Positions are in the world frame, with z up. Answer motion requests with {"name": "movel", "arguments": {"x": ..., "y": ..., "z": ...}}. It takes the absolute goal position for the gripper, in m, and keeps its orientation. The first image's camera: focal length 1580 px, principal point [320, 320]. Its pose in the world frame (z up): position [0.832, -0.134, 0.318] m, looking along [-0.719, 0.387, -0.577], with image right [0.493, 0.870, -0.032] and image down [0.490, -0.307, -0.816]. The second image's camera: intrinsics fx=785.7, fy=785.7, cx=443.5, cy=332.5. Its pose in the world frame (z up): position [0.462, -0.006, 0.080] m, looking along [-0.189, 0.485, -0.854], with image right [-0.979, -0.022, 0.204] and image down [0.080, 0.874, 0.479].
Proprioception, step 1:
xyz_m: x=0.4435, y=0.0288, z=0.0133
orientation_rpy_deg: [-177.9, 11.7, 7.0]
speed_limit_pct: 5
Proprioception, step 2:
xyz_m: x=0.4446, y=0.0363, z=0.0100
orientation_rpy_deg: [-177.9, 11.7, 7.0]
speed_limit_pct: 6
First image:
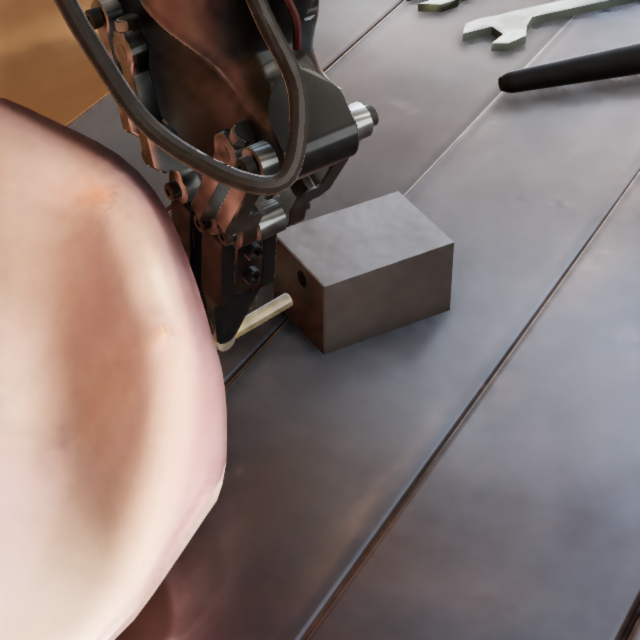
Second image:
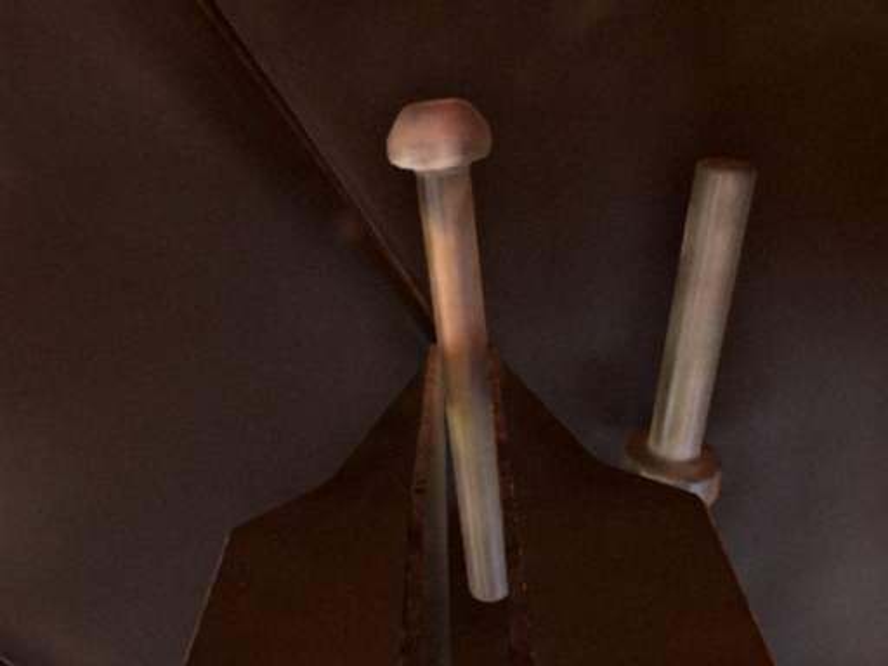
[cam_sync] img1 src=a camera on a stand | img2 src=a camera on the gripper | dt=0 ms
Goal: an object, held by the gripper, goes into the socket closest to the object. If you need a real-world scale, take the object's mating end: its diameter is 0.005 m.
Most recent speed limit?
6%
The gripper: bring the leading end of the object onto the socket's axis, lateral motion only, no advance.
{"name": "movel", "arguments": {"x": 0.4401, "y": 0.0363, "z": 0.0129}}
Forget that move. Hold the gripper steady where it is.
{"name": "movel", "arguments": {"x": 0.4446, "y": 0.0363, "z": 0.0100}}
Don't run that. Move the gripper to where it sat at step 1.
{"name": "movel", "arguments": {"x": 0.4435, "y": 0.0288, "z": 0.0133}}
